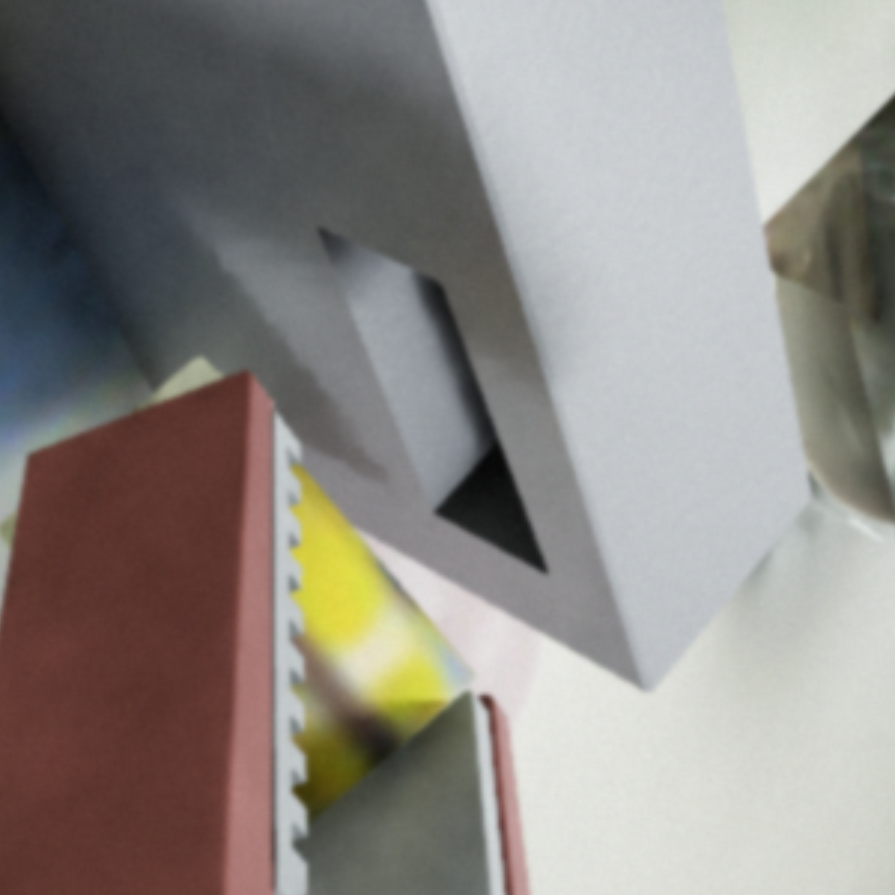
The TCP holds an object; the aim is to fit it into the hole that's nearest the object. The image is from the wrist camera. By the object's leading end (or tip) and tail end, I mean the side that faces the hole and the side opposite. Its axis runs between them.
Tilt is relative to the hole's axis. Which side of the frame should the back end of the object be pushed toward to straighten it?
Right
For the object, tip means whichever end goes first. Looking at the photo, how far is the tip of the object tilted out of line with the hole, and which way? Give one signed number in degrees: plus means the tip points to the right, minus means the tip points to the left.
6°
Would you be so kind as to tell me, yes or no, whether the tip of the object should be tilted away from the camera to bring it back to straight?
Yes
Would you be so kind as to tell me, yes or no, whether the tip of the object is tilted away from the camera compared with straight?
No
